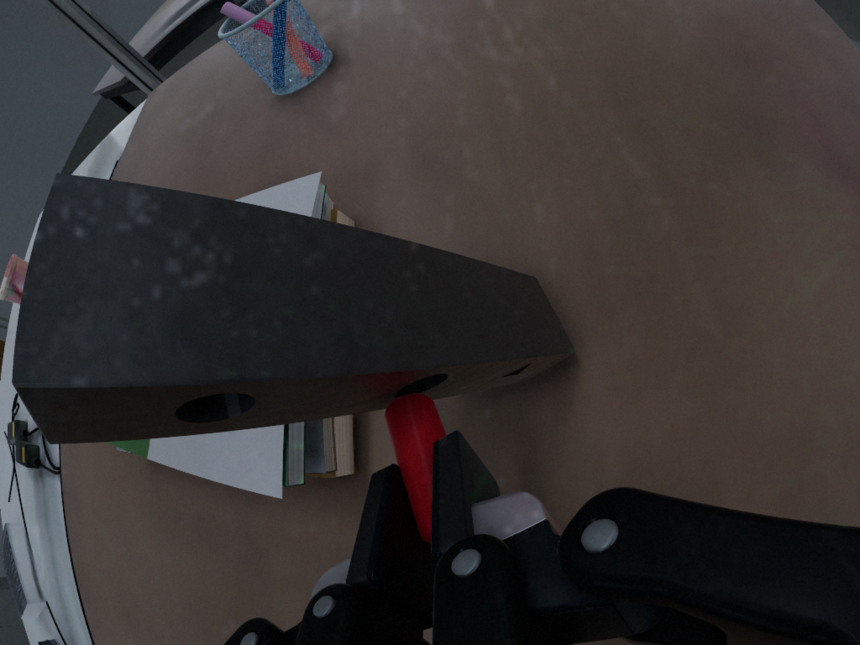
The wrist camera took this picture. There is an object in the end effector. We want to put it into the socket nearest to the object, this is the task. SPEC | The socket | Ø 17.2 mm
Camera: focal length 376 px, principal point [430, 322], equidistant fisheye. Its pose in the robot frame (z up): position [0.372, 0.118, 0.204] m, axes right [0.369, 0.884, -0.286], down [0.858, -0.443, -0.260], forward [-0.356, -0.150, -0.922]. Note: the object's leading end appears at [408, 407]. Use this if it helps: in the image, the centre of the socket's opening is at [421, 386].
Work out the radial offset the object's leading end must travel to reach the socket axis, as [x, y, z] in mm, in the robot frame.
[0.0, 5.6, -1.5]
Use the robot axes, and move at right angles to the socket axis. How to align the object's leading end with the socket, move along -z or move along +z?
-z
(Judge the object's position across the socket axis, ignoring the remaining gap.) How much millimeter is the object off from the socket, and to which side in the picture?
5.8 mm to the left
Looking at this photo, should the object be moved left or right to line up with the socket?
It should be moved right.
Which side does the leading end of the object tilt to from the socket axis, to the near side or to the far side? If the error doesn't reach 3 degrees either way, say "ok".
far side
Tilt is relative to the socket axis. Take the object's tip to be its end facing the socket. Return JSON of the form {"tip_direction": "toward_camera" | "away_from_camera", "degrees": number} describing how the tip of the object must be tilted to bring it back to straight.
{"tip_direction": "toward_camera", "degrees": 24}
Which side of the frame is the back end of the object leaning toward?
Left
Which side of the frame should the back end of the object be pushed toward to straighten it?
Right
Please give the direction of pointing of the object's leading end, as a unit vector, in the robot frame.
[-0.91, -0.08, -0.40]
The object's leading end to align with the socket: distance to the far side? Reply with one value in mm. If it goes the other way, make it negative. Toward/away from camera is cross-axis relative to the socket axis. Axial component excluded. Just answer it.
-0.1
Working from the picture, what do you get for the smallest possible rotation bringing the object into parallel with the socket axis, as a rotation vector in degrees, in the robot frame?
[0, 24, -5]
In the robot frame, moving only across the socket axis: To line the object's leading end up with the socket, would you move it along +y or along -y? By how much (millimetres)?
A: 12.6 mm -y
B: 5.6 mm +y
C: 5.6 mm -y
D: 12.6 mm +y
B
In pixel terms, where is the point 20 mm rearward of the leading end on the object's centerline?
[427, 466]
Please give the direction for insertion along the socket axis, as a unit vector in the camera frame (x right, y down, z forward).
[-0.37, -0.86, 0.36]
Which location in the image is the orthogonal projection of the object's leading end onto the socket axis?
[426, 400]
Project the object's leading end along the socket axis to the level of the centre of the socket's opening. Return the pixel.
[402, 393]
